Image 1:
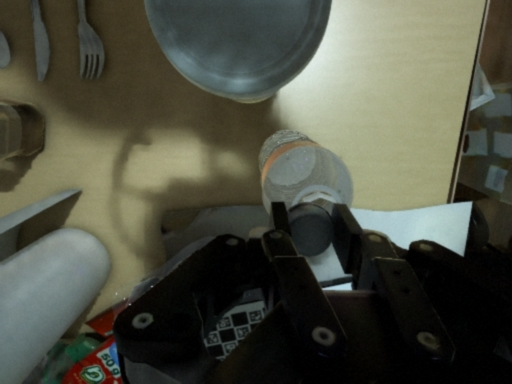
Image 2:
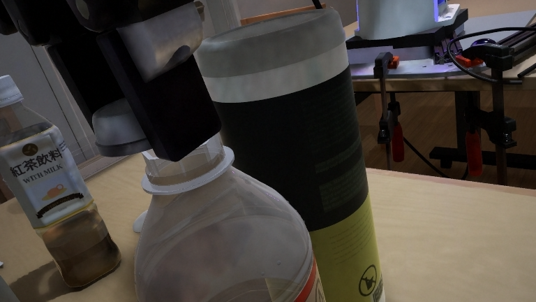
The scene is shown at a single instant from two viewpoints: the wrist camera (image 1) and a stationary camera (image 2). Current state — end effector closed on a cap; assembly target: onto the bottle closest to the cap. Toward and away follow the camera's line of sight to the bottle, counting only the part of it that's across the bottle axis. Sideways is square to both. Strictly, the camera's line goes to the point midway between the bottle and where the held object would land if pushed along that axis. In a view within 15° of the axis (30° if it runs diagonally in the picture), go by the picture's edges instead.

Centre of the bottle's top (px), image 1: (320, 215)
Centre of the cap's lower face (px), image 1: (306, 227)
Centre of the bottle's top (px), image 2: (179, 141)
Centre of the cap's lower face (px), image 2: (146, 136)
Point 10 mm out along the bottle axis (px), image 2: (168, 112)
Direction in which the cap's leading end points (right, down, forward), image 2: [0.22, 0.89, 0.39]
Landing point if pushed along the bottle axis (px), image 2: (151, 147)
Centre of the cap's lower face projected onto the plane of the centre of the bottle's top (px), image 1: (305, 224)
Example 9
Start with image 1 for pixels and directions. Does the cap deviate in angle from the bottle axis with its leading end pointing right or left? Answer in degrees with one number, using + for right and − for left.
-1
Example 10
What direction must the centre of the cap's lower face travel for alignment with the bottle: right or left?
Right
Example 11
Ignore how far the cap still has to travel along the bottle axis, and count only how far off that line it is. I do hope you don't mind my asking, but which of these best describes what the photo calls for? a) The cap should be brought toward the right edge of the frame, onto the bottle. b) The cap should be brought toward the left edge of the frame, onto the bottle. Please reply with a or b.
a
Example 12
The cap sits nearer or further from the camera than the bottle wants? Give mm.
Further, 1.1 mm.
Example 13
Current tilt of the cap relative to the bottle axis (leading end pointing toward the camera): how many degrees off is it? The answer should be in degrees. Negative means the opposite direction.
-1
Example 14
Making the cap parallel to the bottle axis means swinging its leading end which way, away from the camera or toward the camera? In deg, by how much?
Toward, 1°
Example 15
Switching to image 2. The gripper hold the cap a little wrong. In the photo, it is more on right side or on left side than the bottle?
Left side
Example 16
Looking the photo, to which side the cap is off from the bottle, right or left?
Left
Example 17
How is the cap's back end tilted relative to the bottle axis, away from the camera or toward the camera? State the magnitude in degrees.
0°
